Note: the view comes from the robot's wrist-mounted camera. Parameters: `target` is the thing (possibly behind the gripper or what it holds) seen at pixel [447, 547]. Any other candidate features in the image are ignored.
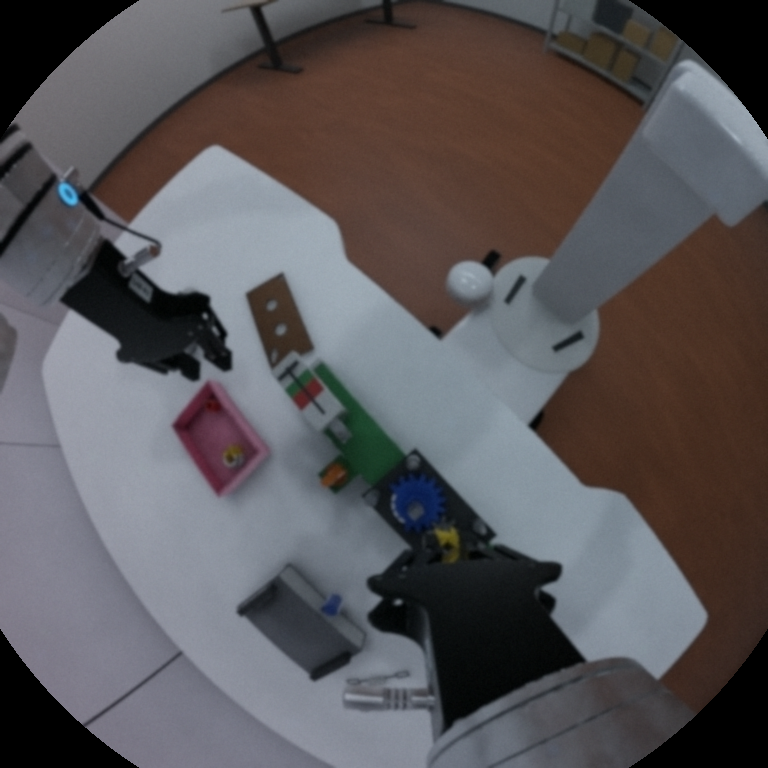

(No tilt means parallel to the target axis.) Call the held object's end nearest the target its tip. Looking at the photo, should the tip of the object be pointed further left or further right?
It should be pointed further right.
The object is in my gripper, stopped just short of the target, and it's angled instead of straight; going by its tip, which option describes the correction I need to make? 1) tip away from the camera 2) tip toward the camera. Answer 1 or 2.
2
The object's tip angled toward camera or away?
away
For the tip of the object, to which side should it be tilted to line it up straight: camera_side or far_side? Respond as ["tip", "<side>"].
["tip", "camera_side"]
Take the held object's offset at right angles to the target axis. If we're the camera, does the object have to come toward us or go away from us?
away from us
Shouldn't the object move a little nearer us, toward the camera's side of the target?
No
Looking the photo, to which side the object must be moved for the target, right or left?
Right
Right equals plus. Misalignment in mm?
-1.5 mm
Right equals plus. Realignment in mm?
1.5 mm
